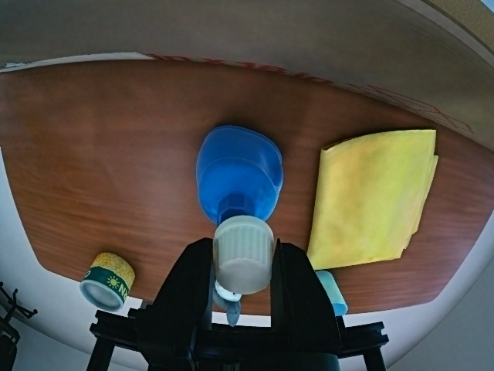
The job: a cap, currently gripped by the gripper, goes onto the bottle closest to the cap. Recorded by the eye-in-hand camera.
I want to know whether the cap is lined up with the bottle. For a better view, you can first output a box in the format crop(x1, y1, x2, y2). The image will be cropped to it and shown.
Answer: crop(180, 140, 350, 310)
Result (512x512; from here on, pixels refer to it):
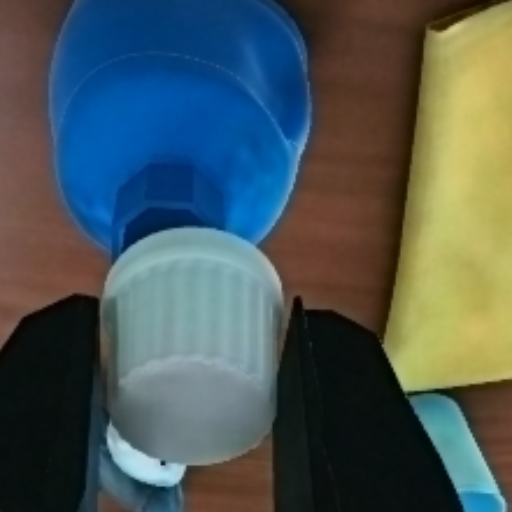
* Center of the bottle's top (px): (167, 249)
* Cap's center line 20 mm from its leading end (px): (192, 396)
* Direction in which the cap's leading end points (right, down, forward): [0.00, -0.45, 0.89]
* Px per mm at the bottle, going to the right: 5.9
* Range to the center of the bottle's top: 12.3 cm
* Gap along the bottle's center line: 18.3 mm
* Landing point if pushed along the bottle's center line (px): (193, 227)
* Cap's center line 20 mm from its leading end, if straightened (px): (192, 396)

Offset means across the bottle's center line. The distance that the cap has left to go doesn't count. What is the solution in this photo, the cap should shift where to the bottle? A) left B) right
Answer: A

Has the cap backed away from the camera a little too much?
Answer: No

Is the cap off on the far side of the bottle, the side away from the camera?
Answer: No
